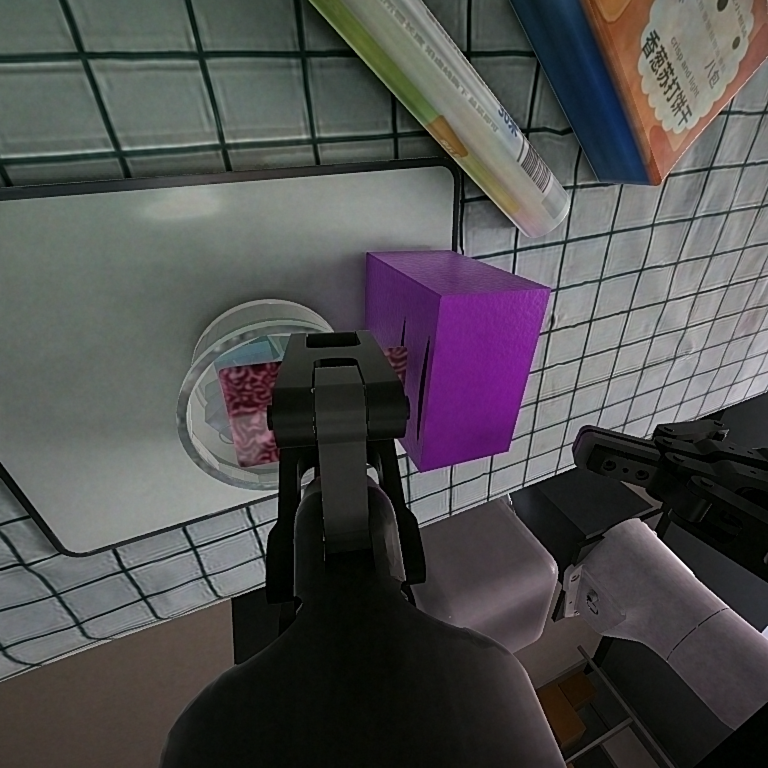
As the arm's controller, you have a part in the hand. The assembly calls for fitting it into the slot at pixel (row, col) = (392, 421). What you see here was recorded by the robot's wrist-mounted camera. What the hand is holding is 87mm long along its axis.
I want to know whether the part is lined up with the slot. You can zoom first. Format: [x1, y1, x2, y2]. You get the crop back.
[180, 210, 500, 530]
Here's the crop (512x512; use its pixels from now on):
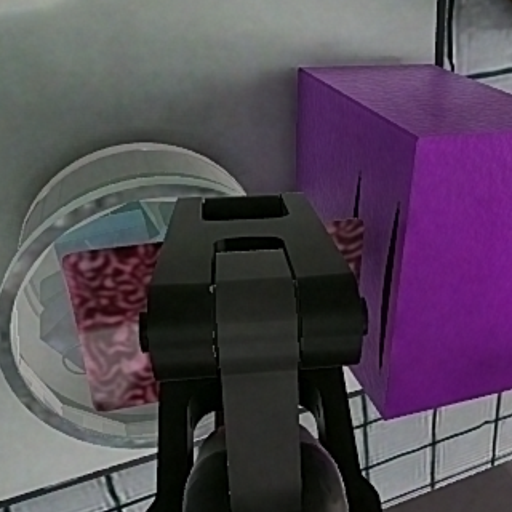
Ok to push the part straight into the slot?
Not yet. Tilt the part's back end 4 deg to the near side, pivoting on its leading end. Shift the part 9.9 mm to the near side. Then slide it straight in.
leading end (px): (359, 294)
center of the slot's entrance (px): (386, 292)
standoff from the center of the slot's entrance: 5.0 mm
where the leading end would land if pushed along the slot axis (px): (373, 292)
